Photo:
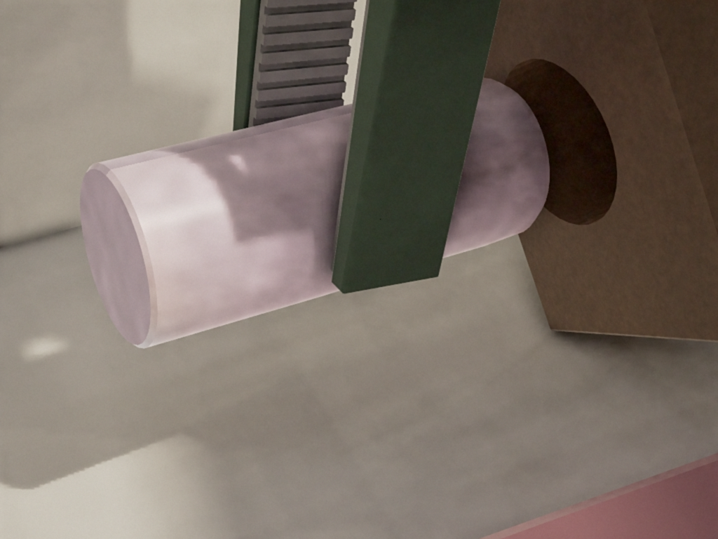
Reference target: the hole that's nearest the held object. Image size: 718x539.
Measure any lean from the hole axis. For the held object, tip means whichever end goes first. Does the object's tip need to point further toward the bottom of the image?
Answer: No

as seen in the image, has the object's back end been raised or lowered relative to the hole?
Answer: it's been raised.

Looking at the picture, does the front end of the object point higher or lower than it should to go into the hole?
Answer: lower

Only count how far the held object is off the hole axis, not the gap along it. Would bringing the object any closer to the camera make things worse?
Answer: No

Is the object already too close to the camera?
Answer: No
